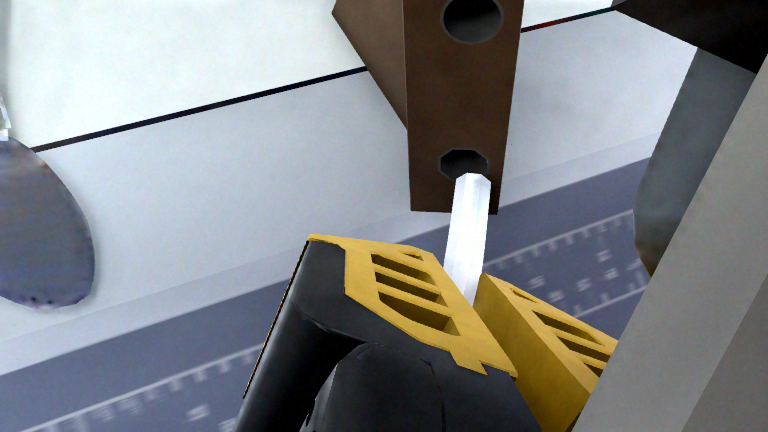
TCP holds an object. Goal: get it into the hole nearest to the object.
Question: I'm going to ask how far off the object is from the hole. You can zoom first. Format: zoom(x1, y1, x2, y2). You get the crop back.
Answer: zoom(380, 110, 590, 320)
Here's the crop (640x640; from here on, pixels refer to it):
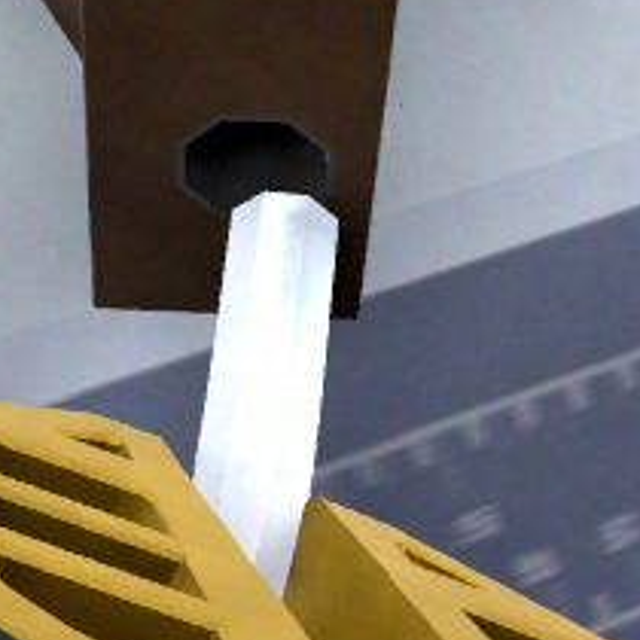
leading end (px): (285, 228)
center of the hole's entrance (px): (255, 169)
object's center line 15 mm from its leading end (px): (258, 388)
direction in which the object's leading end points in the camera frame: [0.21, -0.78, 0.59]
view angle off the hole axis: 48 deg
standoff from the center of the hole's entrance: 4.1 mm
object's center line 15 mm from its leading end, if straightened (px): (281, 390)
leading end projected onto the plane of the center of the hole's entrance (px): (286, 186)

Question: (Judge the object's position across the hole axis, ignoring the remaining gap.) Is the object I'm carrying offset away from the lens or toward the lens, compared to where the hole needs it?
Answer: It's offset away from the lens.

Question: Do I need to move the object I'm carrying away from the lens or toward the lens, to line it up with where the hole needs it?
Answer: I need to move it toward the lens.

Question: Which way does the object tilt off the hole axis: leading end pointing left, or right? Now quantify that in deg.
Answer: 6 deg right
